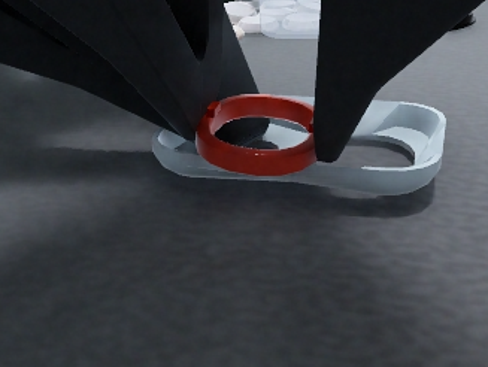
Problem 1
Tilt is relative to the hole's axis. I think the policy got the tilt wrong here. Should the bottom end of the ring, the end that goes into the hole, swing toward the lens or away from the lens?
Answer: toward

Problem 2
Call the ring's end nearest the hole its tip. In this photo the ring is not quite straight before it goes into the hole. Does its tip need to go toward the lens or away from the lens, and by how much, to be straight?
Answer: Toward the lens, 2°

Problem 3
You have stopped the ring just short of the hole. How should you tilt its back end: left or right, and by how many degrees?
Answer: Left, 5°

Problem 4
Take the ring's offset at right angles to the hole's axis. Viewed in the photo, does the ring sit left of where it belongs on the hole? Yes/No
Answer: Yes

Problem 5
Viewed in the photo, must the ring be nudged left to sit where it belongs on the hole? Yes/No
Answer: No

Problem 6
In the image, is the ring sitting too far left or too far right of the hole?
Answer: Left

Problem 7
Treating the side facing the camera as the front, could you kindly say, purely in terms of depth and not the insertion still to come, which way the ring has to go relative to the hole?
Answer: Toward the back

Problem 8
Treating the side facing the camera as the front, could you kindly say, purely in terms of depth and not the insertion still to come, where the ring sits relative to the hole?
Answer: In front of it

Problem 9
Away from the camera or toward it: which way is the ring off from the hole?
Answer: toward
